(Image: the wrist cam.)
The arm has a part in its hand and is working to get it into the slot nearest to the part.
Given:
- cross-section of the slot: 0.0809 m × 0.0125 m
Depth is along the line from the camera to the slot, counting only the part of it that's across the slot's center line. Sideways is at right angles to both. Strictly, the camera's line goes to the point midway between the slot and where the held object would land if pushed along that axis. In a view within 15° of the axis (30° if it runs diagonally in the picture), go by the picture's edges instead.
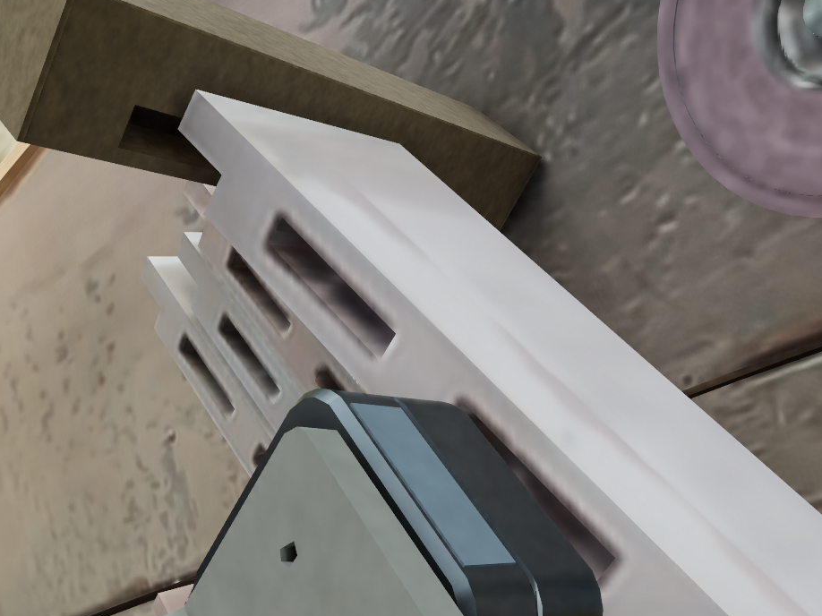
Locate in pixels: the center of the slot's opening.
(251, 159)
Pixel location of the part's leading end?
(300, 137)
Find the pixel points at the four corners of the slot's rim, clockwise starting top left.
(135, 104), (359, 168), (343, 202), (117, 147)
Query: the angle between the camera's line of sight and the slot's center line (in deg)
40.9°
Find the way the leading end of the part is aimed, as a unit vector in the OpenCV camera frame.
[-0.64, -0.63, 0.44]
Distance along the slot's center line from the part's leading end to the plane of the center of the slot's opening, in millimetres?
9.0 mm
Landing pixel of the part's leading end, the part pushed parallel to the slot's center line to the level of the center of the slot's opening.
(284, 122)
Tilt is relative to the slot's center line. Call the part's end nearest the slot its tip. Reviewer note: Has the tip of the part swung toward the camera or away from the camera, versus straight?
The tip has swung 5.5° toward the camera.
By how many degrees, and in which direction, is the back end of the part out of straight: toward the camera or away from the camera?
5.5°, away from the camera
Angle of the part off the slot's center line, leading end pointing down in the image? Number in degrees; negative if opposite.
-1.0
